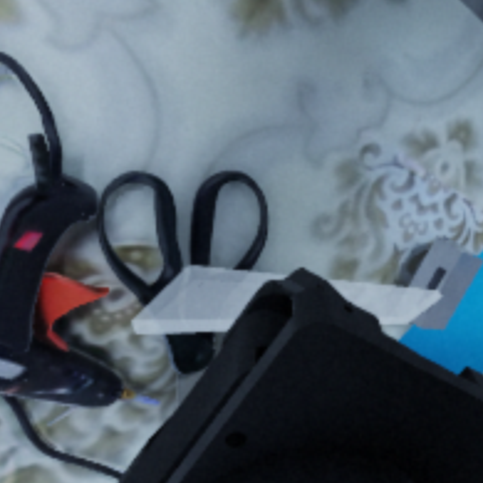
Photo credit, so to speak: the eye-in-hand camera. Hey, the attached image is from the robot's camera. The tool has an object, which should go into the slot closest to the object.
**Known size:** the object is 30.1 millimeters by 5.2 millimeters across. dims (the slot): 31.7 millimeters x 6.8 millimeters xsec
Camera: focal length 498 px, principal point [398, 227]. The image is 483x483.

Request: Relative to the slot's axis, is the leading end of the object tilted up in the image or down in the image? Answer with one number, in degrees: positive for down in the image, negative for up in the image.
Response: -2.7
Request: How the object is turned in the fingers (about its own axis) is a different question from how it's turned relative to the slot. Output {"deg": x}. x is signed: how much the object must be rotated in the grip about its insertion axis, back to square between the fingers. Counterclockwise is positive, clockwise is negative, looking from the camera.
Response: {"deg": 13.3}
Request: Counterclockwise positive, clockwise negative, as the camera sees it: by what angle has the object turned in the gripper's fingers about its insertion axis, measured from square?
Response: -13.3°
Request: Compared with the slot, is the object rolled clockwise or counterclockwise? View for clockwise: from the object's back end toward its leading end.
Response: Clockwise
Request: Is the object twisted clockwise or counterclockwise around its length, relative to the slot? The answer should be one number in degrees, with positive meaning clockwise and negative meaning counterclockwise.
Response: 23.3
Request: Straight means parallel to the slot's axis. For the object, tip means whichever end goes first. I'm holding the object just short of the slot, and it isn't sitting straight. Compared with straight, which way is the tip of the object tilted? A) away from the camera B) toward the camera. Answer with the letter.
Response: A
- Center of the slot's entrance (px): [430, 289]
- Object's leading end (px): [422, 307]
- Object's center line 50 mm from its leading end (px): [384, 306]
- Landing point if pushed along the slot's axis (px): [424, 307]
